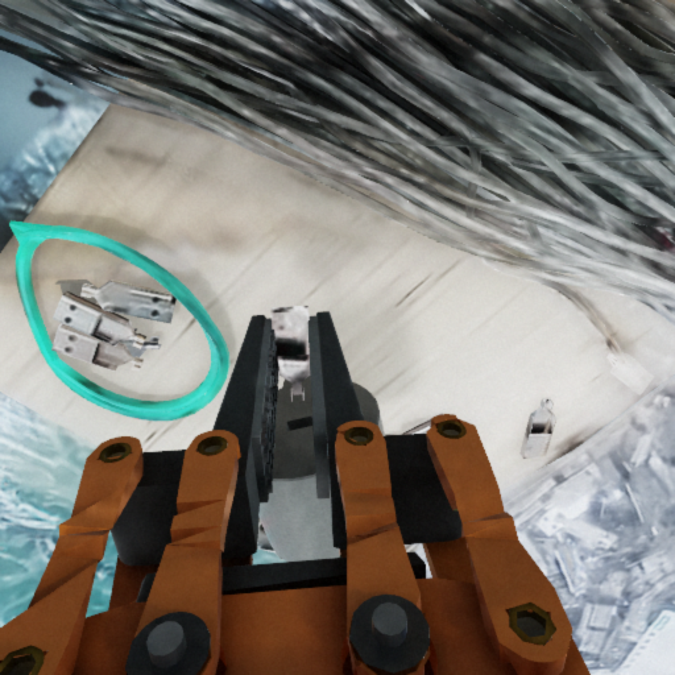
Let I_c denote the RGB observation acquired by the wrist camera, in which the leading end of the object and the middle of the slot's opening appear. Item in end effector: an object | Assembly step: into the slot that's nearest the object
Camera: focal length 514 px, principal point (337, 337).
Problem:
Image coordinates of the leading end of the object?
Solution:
(297, 397)

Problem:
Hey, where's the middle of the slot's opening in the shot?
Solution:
(304, 422)

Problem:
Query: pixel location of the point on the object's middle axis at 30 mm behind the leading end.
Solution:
(291, 323)

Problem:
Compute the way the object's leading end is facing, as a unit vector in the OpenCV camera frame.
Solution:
[0.04, 0.87, 0.49]

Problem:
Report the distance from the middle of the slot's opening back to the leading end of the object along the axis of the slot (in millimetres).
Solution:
9.8 mm

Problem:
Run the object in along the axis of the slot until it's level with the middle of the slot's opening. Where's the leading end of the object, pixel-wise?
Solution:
(304, 418)

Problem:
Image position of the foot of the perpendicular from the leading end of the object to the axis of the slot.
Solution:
(297, 401)

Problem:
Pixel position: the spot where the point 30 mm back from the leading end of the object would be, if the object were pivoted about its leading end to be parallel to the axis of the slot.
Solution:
(274, 325)

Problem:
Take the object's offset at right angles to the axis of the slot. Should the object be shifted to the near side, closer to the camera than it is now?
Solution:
Yes

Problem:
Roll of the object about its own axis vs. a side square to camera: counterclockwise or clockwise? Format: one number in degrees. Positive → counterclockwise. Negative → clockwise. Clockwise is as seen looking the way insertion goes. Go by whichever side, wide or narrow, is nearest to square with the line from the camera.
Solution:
-3
